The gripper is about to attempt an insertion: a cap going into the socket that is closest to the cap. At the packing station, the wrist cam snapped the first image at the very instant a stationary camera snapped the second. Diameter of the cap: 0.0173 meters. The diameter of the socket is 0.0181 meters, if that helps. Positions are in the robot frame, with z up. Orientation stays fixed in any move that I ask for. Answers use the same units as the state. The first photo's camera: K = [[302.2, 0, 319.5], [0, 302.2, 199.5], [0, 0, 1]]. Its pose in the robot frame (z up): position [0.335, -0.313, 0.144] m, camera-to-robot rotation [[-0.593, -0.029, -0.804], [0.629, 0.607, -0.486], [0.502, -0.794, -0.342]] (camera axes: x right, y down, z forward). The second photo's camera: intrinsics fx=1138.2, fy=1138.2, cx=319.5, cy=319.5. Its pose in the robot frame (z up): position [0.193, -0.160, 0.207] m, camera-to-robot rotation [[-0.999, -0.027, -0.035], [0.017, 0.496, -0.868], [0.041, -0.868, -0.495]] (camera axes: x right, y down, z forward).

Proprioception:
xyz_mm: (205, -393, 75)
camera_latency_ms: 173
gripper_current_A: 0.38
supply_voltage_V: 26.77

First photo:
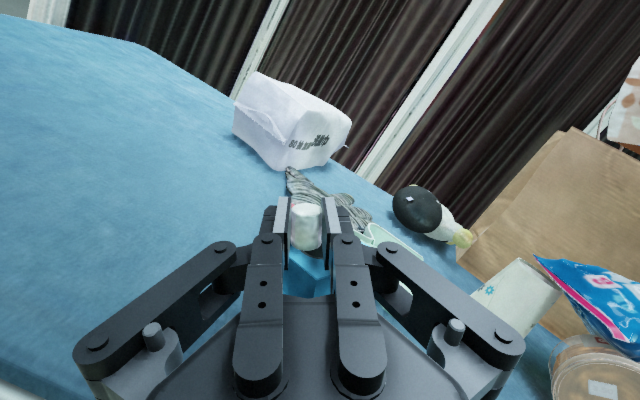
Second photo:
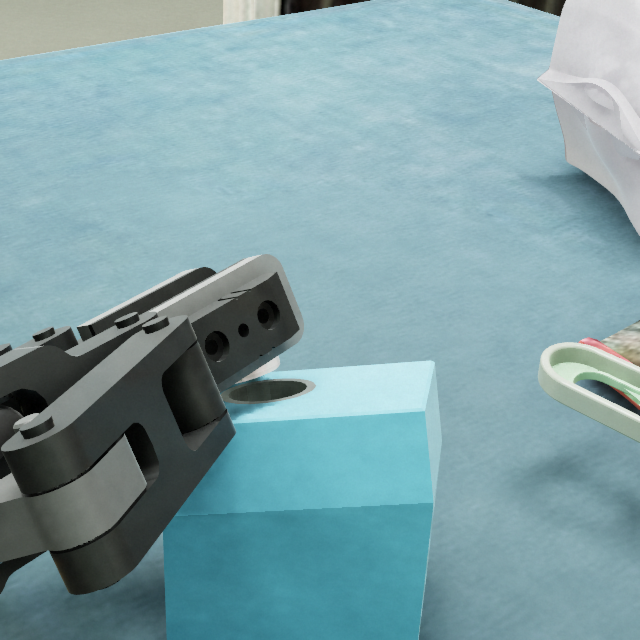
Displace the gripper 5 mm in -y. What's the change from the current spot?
(0, -5, 0)
